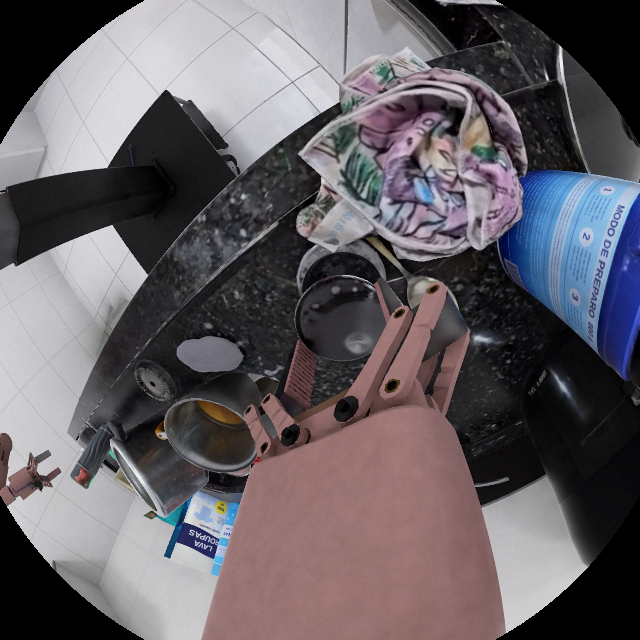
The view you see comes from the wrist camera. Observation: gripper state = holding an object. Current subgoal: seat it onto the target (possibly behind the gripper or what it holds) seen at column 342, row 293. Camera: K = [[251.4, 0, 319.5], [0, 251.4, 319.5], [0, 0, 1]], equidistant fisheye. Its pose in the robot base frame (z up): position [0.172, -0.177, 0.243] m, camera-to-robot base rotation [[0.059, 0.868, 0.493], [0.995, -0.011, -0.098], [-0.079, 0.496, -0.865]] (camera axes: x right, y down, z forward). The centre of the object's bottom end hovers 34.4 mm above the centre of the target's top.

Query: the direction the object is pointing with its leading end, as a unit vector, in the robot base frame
[0.01, -0.02, -1.00]
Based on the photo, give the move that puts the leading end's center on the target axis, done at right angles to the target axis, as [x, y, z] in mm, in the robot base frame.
[-6.3, 0.1, 0.0]
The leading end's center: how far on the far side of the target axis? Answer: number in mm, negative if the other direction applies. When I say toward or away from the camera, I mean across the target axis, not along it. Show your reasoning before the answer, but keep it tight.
Leading end at (342, 320), target at (342, 293)
Gap along the axis ≈ 34.4 mm
Pushed straight on, it lands at (342, 300)
Its miss has a component of 6.8 px away from the camera
Scale that way ≈ 1.08 px/mm
Offset = 6.8 / 1.08 = 6.3 mm
Final answer: 6.3
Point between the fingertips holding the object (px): (343, 316)
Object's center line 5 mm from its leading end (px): (342, 323)
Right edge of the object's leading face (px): (390, 320)
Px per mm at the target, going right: 1.2
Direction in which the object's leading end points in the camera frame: [0.06, -0.49, 0.87]
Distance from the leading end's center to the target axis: 6.3 mm
